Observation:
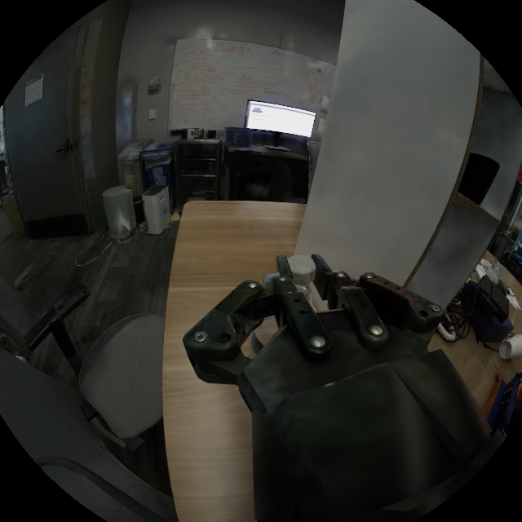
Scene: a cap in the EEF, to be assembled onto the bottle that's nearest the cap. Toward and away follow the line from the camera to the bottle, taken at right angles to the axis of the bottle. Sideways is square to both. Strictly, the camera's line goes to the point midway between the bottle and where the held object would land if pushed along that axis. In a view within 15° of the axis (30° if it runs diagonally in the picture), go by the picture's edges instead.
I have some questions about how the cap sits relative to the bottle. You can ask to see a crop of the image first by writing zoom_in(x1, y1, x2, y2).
zoom_in(240, 220, 340, 320)
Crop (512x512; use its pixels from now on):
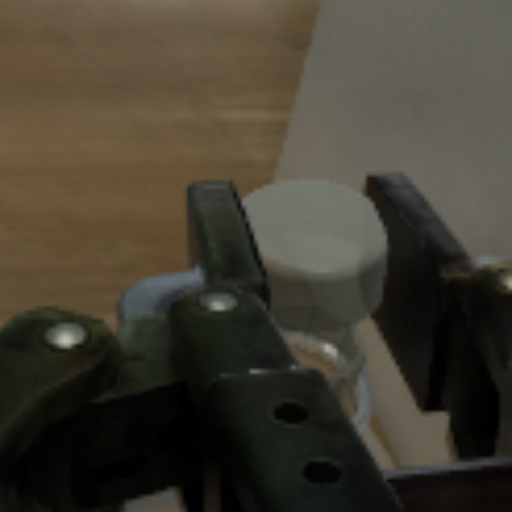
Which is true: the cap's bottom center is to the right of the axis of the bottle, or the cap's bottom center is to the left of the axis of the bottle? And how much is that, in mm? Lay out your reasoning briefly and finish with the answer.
Bottom at (305, 280), bottle at (310, 338)
Gap along the axis ≈ 12.1 mm
Pushed straight on, it lands at (287, 335)
Its miss has a component of 22.8 px to the left
Scale that way ≈ 6.0 px/mm
Offset = 22.8 / 6.0 = 3.8 mm
=> 3.8 mm left
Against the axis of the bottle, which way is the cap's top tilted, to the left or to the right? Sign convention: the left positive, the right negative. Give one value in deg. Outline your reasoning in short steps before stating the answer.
Bottom at (305, 280)
10 mm back along its center line: (309, 228)
If it were straight, that would be at (321, 230)
The difference has a component of 11.8 px to the left
At about 6.51 px/mm, that's 11.8 / 6.51 = 1.8 mm
Its top leans asin(1.8 / 10) = 10° that way, so its bottom points to the right
=> 10
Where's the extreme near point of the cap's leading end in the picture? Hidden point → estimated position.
(287, 331)
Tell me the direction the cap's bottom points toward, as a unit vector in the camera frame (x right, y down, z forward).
[0.04, 0.82, 0.57]
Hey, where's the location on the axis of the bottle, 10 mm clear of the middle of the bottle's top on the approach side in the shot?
(326, 293)
